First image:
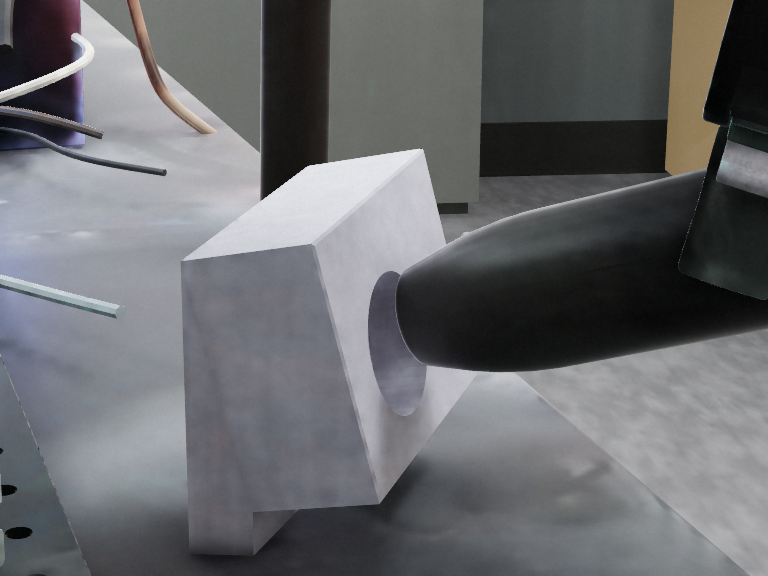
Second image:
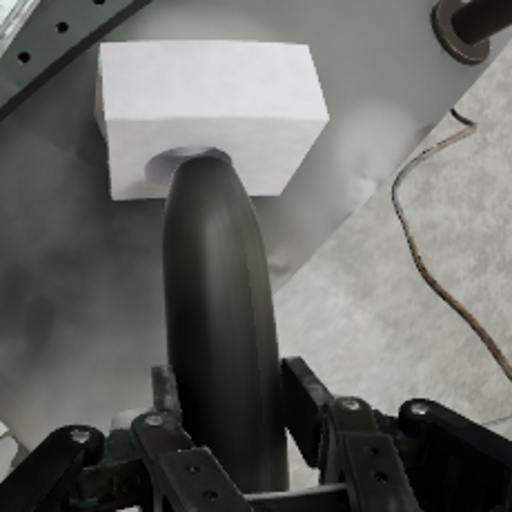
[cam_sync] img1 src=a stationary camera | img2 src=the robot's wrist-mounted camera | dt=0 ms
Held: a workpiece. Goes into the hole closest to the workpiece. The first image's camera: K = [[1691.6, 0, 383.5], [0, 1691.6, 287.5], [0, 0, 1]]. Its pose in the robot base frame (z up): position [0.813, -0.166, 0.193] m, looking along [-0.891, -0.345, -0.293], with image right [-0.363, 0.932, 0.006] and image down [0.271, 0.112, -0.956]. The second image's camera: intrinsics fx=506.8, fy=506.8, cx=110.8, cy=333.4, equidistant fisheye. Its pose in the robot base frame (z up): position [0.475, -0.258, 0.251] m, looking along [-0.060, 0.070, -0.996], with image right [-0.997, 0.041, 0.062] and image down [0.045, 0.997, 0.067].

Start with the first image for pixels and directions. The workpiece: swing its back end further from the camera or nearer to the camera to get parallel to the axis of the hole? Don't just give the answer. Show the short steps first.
If it were straight, the workpiece would be seen about 67° from end-on
It's seen about 64° from end-on
Its back end leans 67 - 64 = 3° nearer to the camera, so its leading end points further from the camera
Final answer: Further
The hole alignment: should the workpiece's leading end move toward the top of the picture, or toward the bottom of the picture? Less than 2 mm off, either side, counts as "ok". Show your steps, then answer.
Leading end at [415, 317], hole at [398, 343]
Gap along the axis ≈ 4.1 mm
Pushed straight in, it lands at [400, 319]
Its miss has a component of 23.8 px toward the top of the picture
Scale that way ≈ 3.89 px/mm
Offset = 23.8 / 3.89 = 6.1 mm
Final answer: Down
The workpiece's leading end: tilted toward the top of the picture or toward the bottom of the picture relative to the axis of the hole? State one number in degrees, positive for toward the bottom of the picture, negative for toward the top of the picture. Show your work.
Leading end at [415, 317]
50 mm back along its center line: [596, 279]
If it were straight, that would be at [602, 296]
The difference has a component of 18.0 px toward the top of the picture
At about 4.09 px/mm, that's 18.0 / 4.09 = 4.4 mm
Its back end leans asin(4.4 / 50) = 5° that way, so its leading end points toward the bottom of the picture
Final answer: 5
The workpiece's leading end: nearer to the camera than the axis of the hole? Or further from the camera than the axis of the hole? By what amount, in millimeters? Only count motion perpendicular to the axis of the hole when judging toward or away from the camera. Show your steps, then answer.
The first image: leading end at [415, 317], hole at [398, 343]
The second image: leading end at [203, 171], hole at [188, 168]
Let g be the gap along the axis, d the offset away from the first image's camera, and s the offset downward in the first image
s ≈ -6.1 mm
In the first image it looks 5.0 mm out along the axis: 0.92 g + 0.4 d = 5.0
In the second image it looks 5.7 mm across the axis (right is positive): 0.87 d - 0.48 s = 5.7
Solving: g = 4.0 mm, d = 3.2 mm
Final answer: Further, 3.2 mm
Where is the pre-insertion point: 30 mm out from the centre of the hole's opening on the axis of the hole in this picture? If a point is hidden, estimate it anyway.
[508, 331]
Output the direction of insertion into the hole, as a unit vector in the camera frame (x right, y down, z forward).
[-0.91, 0.11, 0.40]
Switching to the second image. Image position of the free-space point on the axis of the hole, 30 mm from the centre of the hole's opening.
[196, 236]
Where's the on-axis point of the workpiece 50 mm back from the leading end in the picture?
[217, 289]
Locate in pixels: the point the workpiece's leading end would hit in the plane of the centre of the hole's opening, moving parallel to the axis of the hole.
[202, 162]
